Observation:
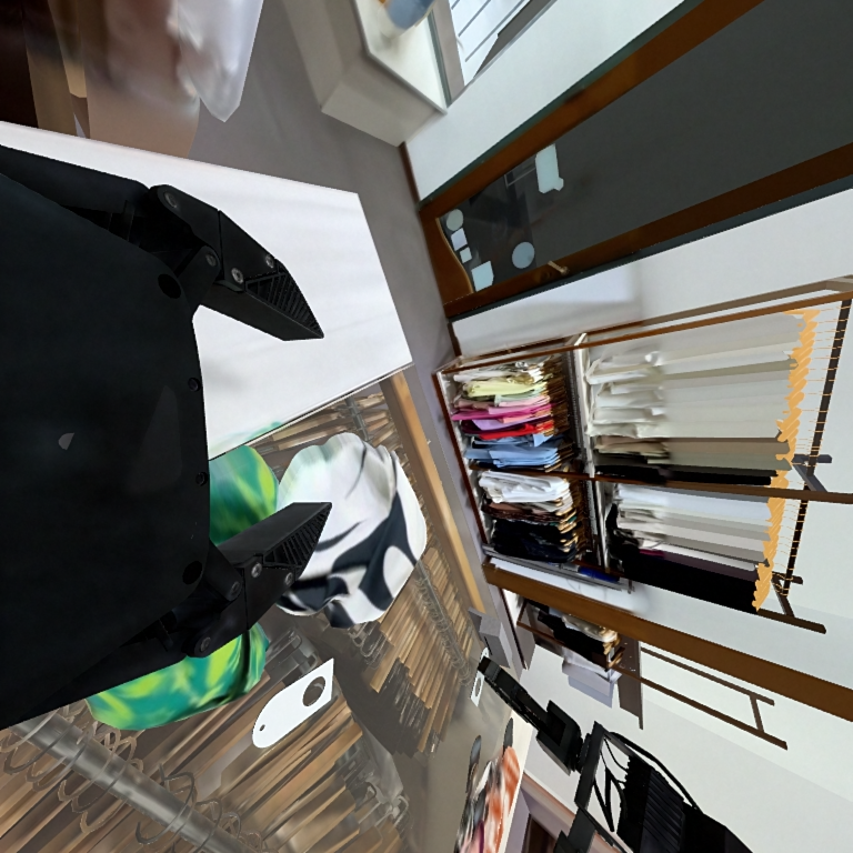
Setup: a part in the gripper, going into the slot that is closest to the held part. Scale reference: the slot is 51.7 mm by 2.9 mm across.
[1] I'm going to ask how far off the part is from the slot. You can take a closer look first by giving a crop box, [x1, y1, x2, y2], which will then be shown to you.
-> [420, 610, 540, 730]
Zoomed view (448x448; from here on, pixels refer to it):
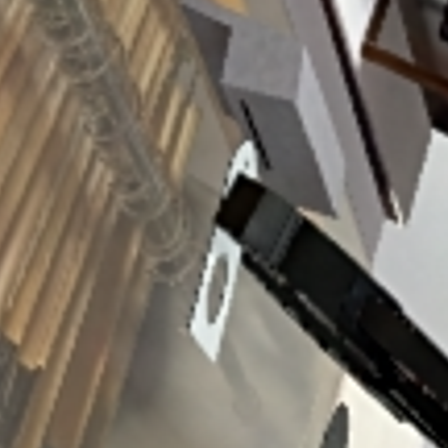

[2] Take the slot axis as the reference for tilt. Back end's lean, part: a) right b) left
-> b

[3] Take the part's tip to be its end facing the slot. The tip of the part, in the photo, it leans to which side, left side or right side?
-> right

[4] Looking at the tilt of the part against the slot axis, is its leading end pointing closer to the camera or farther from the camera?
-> closer

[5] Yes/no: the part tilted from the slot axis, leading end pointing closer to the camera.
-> yes

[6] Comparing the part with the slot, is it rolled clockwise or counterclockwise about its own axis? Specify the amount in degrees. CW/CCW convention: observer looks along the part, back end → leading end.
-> clockwise, 2 degrees

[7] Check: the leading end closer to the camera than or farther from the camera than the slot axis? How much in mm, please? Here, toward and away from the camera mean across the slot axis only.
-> Hard to tell from this view: probably between 10.0 mm closer and 10.0 mm farther. I'd look again from closer, or from another side.

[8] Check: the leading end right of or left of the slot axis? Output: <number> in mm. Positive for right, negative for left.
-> -1.7
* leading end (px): (251, 144)
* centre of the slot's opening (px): (256, 135)
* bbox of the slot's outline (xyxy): [242, 106, 269, 164]
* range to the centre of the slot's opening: 73.0 cm
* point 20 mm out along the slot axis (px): (248, 177)
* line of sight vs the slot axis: 66 degrees
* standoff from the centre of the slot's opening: 2.4 mm
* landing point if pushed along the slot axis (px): (252, 139)
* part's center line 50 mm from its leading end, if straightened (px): (232, 252)
